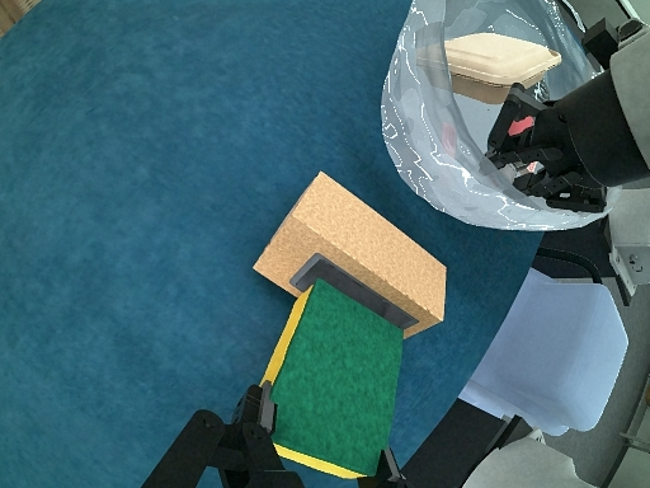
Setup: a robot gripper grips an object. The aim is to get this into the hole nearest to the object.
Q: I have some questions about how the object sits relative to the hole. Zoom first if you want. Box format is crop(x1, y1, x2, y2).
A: crop(240, 160, 550, 470)
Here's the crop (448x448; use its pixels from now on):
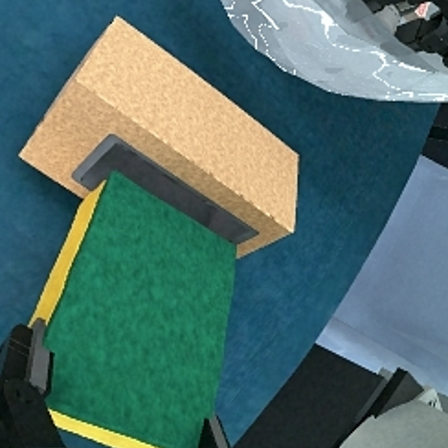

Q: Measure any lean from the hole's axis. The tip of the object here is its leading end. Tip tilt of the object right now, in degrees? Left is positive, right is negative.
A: +2.1°

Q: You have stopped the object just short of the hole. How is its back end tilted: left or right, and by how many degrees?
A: Right, 2.1°

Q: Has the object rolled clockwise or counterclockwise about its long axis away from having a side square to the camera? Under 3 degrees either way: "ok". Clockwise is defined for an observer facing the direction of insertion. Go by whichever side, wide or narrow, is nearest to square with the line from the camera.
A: Clockwise

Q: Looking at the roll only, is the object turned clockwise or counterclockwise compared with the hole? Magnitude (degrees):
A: 1.4 degrees counterclockwise

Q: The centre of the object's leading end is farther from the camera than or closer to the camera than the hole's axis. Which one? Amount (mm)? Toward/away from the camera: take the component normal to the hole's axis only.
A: 11.6 mm farther

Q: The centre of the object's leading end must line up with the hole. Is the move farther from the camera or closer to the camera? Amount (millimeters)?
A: 11.6 mm closer

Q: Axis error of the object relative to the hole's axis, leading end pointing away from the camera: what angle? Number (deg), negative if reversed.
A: 5.0

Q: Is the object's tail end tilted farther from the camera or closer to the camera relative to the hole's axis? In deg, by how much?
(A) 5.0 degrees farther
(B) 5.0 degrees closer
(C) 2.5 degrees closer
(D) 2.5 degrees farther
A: B

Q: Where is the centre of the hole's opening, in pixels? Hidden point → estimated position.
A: [163, 206]

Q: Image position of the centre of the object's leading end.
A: [158, 224]

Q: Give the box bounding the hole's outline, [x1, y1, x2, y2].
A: [77, 140, 250, 256]

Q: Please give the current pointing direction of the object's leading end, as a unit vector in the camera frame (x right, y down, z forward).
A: [0.26, -0.59, 0.76]

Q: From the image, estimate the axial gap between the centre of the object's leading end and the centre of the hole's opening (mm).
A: 2.7

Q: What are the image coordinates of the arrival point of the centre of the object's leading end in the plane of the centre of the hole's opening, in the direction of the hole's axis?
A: [159, 220]

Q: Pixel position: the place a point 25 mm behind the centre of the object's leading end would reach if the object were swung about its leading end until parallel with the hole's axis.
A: [143, 270]

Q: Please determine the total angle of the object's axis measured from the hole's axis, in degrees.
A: 5.4
